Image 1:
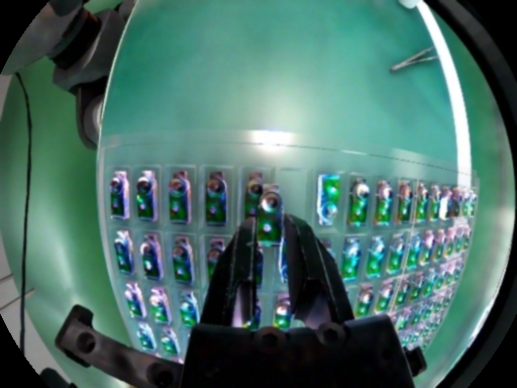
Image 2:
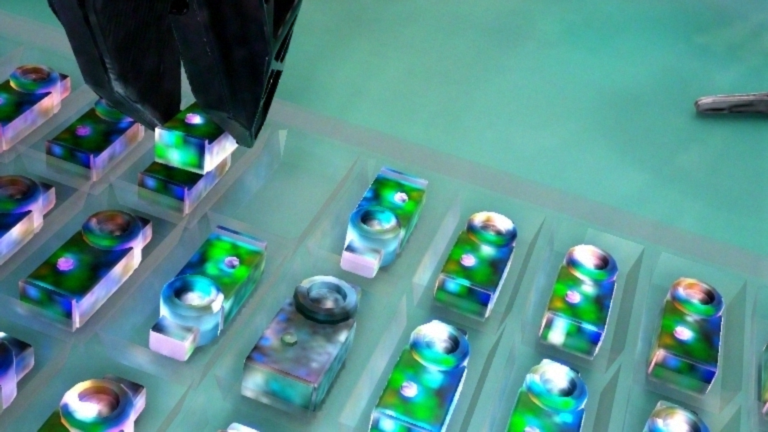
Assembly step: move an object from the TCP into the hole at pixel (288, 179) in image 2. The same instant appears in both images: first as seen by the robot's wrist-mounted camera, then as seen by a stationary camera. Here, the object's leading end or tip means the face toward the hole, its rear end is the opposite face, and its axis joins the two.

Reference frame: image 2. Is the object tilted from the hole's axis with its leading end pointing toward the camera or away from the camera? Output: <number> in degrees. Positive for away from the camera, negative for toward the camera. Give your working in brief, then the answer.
Leading end at (214, 138)
10 mm back along its center line: (215, 98)
If it were straight, that would be at (216, 100)
The difference has a component of 2.1 px away from the camera
At about 2.29 px/mm, that's 2.1 / 2.29 = 0.9 mm
Its rear end leans asin(0.9 / 10) = 5° that way, so its leading end points toward the camera
=> -5
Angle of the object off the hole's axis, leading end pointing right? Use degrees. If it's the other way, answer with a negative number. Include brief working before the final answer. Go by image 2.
Leading end at (214, 138)
10 mm back along its center line: (215, 98)
If it were straight, that would be at (216, 100)
The difference has a component of 1.4 px left
At about 4.63 px/mm, that's 1.4 / 4.63 = 0.3 mm
Its rear end leans asin(0.3 / 10) = 2° that way, so its leading end points right
=> 2
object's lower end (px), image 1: (269, 213)
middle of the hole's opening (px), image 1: (295, 201)
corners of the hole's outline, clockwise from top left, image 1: (279, 166), (313, 168), (309, 233), (276, 233)
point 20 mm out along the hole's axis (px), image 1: (304, 206)
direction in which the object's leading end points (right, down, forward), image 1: [0.00, -0.01, 1.00]
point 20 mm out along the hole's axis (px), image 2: (297, 105)
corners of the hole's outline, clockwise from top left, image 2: (281, 127), (361, 153), (296, 241), (205, 209)
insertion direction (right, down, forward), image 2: [-0.16, 0.80, 0.58]
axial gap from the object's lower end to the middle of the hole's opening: 8.7 mm
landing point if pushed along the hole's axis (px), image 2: (211, 171)
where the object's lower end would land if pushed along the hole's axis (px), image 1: (268, 211)
